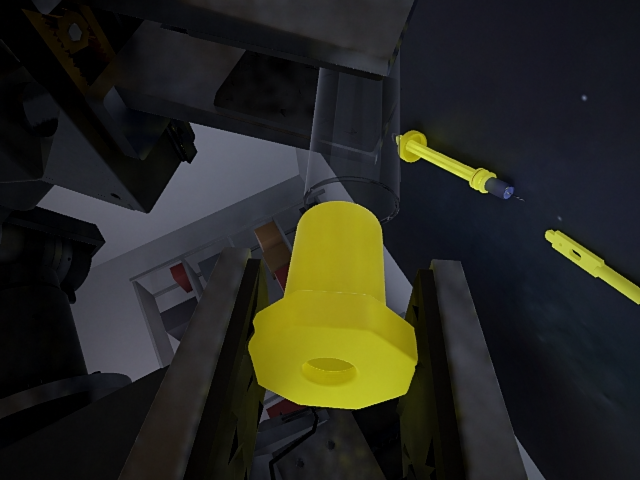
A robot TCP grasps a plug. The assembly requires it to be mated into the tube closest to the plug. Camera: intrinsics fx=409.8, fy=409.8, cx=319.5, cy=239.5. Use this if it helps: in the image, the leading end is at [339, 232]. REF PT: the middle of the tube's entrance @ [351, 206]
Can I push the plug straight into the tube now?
Not yet. Tilt the plug's rear end 19° away from the camera, pivoting on its leading end. Move the plug 1.9 mm right. Then guide it straight in.
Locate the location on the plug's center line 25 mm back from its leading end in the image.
[330, 350]
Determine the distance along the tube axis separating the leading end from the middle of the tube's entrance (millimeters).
5.8 mm
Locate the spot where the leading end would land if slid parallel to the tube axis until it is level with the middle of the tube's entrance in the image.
[341, 206]
